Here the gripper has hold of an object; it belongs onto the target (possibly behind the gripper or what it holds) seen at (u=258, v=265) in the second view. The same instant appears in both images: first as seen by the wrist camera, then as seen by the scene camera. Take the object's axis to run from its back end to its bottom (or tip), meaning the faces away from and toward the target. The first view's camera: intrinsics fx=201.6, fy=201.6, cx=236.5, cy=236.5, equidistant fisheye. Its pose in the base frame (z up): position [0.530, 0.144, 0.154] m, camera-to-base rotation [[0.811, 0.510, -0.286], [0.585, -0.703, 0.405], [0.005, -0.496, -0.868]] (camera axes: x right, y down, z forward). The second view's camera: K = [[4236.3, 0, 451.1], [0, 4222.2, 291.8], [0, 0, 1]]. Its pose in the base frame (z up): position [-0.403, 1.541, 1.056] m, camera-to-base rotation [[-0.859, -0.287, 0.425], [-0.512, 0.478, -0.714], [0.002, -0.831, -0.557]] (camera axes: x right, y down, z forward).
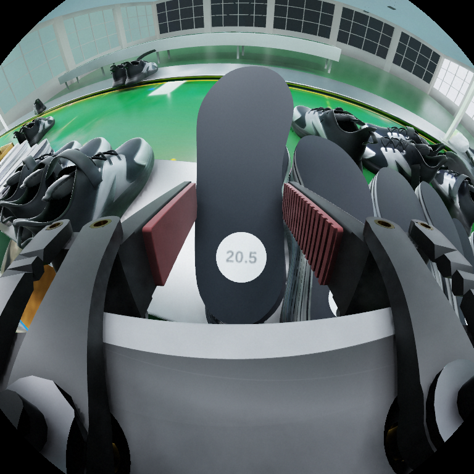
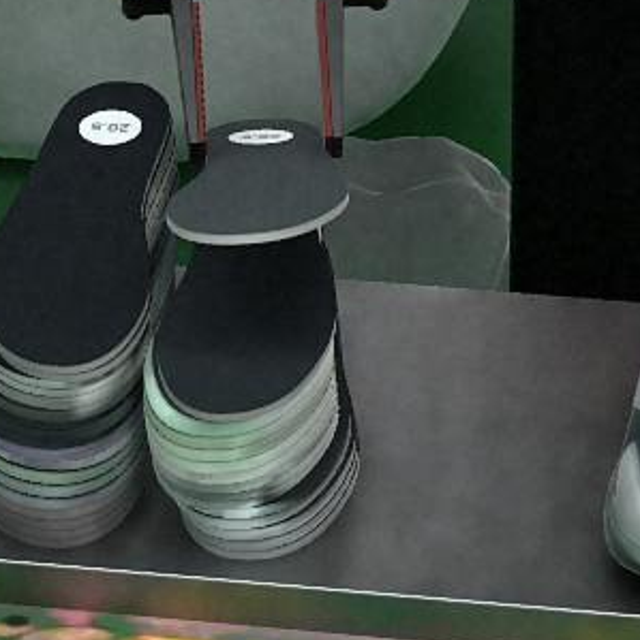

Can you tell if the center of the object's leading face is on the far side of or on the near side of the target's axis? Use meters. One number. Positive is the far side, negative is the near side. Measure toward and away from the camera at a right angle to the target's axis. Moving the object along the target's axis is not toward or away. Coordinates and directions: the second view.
0.0053
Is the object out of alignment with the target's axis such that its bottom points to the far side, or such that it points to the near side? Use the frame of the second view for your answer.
Near side
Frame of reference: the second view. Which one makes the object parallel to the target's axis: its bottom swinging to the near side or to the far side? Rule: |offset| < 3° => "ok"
Far side
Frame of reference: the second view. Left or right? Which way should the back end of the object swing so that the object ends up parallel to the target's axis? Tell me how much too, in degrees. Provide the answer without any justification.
Right, 1°
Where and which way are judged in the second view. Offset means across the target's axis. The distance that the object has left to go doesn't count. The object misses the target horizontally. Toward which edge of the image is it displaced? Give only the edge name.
right
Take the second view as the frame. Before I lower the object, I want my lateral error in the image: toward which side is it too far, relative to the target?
The right.
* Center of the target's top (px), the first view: (245, 185)
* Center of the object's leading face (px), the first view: (239, 151)
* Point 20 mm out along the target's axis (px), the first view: (246, 168)
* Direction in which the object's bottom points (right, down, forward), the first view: [-0.01, 0.18, 0.98]
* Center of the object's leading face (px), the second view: (269, 182)
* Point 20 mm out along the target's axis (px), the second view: (257, 227)
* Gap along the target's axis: 0.0397 m
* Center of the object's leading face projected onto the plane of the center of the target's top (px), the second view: (271, 258)
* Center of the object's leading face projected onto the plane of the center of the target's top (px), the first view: (238, 189)
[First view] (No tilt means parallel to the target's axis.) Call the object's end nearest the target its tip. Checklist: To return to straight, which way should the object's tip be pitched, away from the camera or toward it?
The tip should be pitched 19° toward the camera.
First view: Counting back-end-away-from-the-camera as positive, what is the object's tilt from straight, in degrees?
-19 degrees
